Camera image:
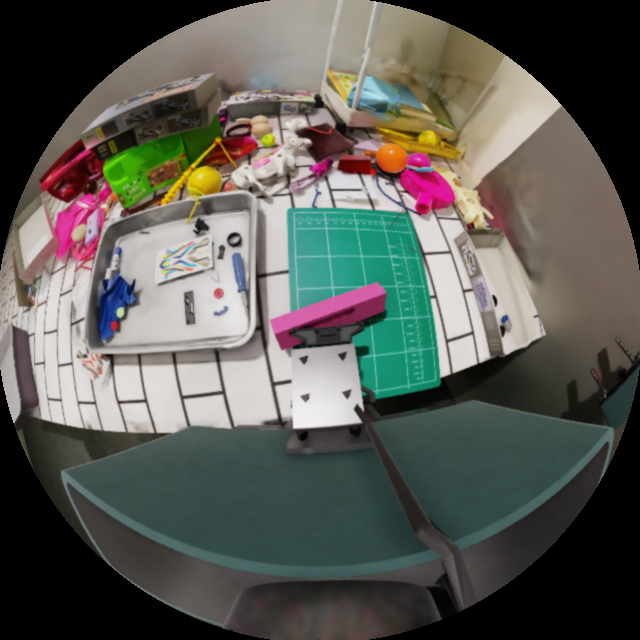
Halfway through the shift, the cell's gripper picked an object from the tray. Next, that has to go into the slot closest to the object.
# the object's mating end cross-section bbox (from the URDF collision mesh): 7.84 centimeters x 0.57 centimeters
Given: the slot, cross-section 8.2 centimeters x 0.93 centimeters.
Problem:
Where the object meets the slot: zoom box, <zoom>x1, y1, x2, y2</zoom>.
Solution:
<zoom>260, 250, 400, 390</zoom>
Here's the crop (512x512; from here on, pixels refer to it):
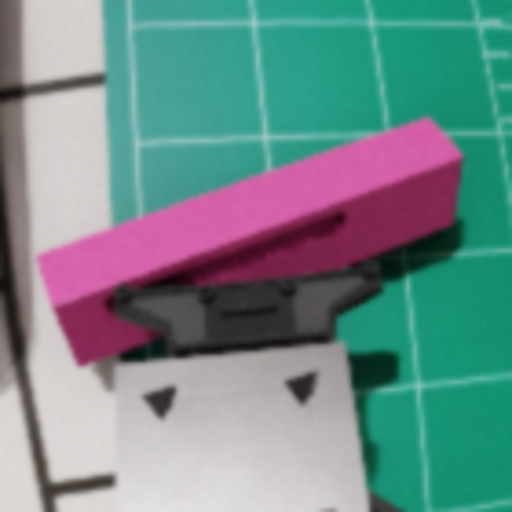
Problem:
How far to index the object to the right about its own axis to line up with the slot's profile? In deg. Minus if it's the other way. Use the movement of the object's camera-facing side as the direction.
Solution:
0
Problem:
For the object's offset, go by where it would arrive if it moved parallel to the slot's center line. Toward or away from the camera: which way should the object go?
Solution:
Away from the camera
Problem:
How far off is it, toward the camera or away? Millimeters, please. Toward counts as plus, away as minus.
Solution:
+10 mm
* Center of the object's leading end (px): [246, 278]
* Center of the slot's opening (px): [229, 263]
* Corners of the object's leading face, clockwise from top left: [114, 284], [378, 258], [377, 271], [118, 296]
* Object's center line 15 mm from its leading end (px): [249, 318]
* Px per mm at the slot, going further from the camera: 2.0
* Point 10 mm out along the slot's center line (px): [241, 285]
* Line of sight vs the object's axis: 50 degrees
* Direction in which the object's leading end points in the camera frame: [-0.04, -0.74, 0.67]
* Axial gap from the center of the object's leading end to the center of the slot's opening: 16 mm
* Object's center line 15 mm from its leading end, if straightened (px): [267, 315]
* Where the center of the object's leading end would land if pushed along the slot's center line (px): [226, 242]
